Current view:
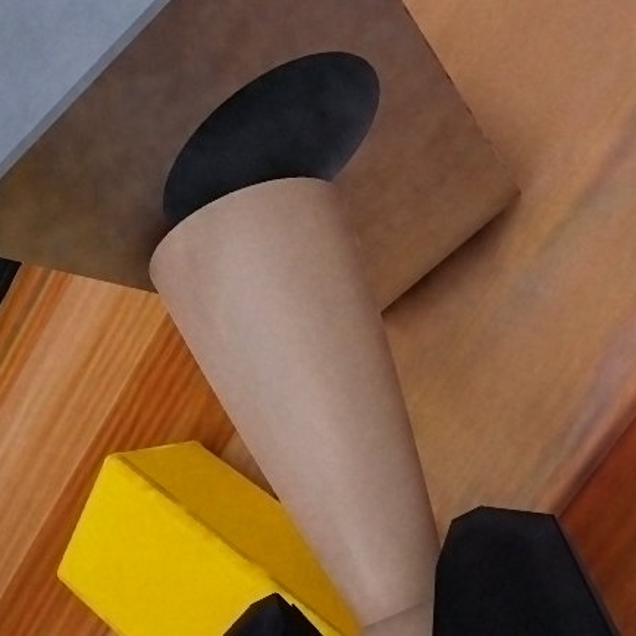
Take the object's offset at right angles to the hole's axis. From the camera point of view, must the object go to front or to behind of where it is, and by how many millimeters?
To front, 5.0 mm
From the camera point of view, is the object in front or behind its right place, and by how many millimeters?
Behind, 5.0 mm
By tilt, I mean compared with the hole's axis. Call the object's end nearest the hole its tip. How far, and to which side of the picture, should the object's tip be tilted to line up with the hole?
11° to the left
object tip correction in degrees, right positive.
-11
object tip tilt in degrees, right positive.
11
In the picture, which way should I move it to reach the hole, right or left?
right
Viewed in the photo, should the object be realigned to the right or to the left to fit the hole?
Right
